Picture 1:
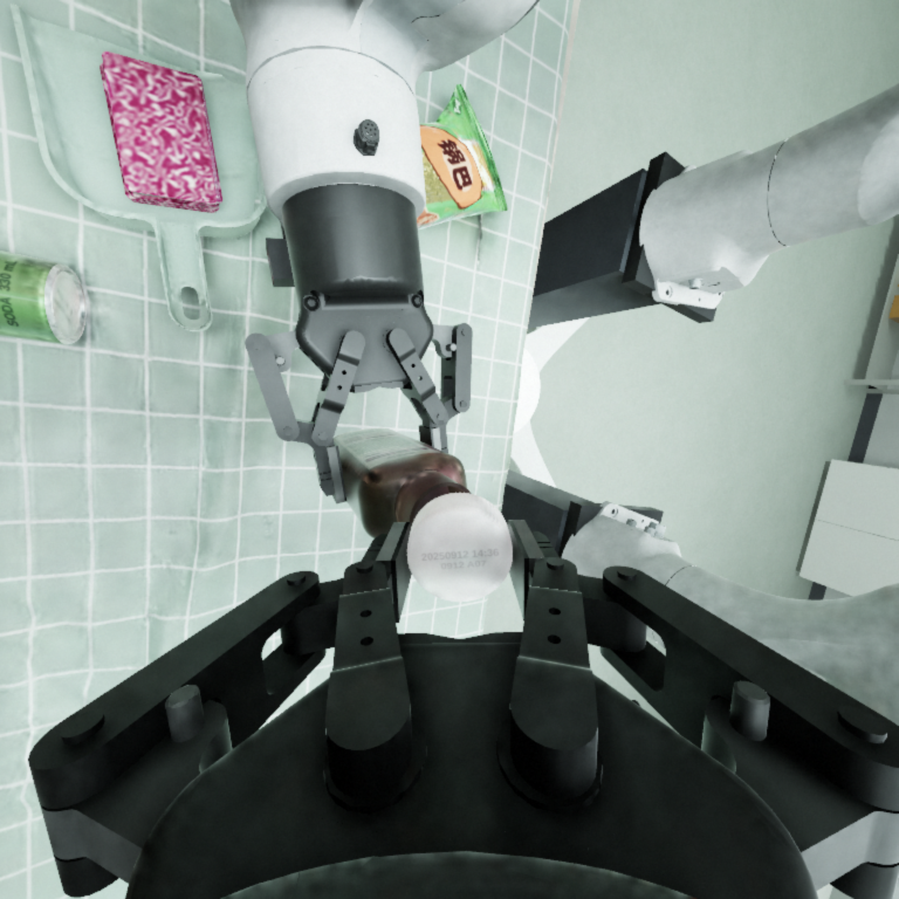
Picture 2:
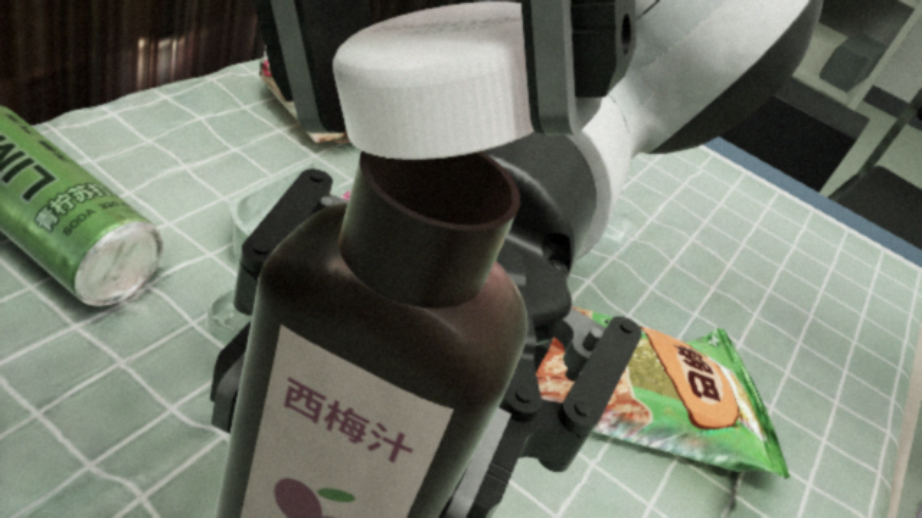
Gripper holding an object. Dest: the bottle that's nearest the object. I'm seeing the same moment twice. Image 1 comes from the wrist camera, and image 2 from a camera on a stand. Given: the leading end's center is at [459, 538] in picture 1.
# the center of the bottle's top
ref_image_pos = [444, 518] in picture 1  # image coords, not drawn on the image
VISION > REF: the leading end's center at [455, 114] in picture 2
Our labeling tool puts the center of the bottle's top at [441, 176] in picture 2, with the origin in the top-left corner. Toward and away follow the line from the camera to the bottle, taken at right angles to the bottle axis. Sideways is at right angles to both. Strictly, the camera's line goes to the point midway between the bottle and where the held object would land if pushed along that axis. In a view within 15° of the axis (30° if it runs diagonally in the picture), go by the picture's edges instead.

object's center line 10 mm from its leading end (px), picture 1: [459, 550]
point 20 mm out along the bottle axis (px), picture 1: [465, 535]
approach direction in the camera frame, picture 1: [-0.44, -0.18, 0.88]
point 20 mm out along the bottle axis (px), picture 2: [470, 92]
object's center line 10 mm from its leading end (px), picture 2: [446, 63]
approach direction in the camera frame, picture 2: [-0.29, 0.74, 0.61]
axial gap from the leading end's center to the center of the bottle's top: 15.8 mm
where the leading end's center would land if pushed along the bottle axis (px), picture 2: [433, 180]
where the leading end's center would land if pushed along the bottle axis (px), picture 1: [443, 524]

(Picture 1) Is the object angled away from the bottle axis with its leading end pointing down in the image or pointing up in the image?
up

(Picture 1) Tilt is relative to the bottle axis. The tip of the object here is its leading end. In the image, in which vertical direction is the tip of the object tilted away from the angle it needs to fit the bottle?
Up

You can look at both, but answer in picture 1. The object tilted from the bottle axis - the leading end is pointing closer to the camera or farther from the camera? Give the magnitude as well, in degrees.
17.4° farther

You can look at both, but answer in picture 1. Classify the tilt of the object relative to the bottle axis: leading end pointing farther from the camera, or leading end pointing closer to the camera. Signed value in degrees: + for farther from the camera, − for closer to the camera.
+17.4
